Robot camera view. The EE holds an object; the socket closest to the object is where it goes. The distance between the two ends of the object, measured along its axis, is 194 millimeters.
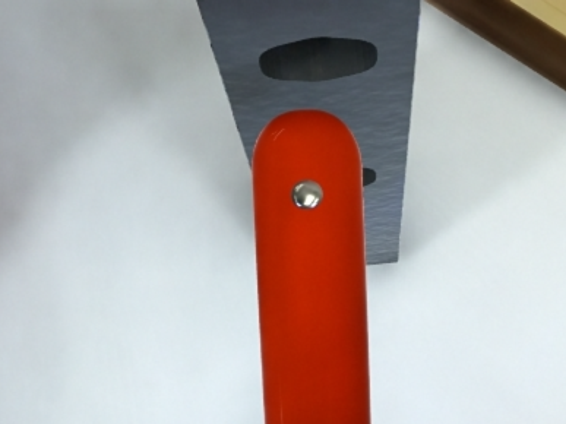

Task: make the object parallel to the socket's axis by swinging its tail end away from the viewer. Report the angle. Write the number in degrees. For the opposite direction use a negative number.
+6
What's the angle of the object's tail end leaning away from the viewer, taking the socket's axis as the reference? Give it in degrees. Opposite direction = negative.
-6
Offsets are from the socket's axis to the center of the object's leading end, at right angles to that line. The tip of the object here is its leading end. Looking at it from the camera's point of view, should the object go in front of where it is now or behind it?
behind
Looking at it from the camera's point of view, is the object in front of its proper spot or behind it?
front
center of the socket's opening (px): (318, 60)
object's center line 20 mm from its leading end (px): (309, 226)
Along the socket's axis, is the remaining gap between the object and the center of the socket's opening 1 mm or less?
no
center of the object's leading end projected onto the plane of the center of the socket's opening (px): (297, 45)
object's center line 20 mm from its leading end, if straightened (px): (317, 230)
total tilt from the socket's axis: 7 degrees
